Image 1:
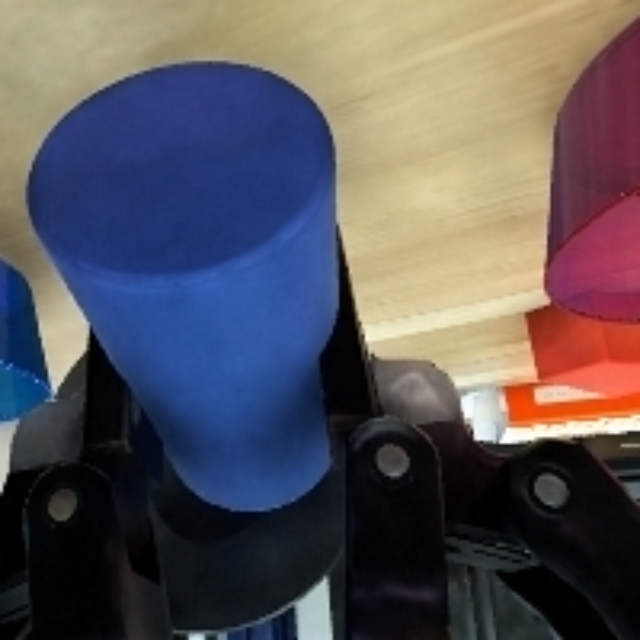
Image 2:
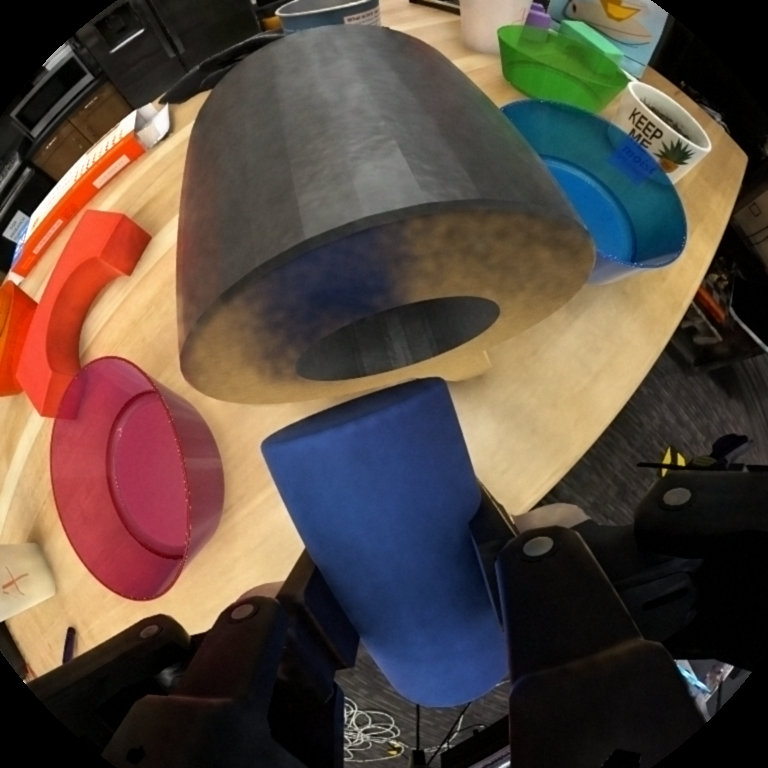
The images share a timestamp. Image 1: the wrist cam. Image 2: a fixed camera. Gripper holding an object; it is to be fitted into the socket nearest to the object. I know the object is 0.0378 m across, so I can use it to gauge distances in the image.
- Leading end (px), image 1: [253, 427]
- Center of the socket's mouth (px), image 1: [201, 451]
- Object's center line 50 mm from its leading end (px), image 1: [214, 288]
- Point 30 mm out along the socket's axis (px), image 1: [179, 423]
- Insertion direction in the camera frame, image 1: [0.06, 0.33, 0.94]
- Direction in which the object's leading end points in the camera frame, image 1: [0.12, 0.54, 0.84]
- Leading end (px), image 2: [350, 407]
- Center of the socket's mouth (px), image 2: [400, 346]
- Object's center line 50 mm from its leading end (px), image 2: [426, 598]
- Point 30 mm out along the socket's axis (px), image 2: [446, 503]
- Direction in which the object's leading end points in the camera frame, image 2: [-0.33, -0.94, -0.06]
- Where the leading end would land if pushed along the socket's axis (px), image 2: [340, 369]
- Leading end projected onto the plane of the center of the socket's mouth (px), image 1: [255, 434]
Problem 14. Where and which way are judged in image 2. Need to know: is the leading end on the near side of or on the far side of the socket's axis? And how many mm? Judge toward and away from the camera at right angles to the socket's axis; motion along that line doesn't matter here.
Far side, 4 mm
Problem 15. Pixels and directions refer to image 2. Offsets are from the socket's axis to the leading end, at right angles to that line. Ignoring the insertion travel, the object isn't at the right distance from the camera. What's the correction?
Bring it closer to the camera.
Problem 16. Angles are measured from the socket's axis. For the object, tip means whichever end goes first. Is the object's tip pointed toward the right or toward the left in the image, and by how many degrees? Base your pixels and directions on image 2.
Toward the left, 3.7°
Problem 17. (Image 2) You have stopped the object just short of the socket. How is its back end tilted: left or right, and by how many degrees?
Right, 3.7°
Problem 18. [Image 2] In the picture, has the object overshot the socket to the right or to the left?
It has overshot to the left.
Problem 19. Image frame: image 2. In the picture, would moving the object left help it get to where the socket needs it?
No
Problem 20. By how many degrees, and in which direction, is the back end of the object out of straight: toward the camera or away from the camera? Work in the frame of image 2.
13.1°, away from the camera
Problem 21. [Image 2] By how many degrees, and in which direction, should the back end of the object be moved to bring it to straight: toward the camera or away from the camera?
13.1°, toward the camera
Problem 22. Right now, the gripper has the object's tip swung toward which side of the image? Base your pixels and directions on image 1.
Right
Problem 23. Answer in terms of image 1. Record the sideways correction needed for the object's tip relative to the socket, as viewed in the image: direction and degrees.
Left, 3.6°
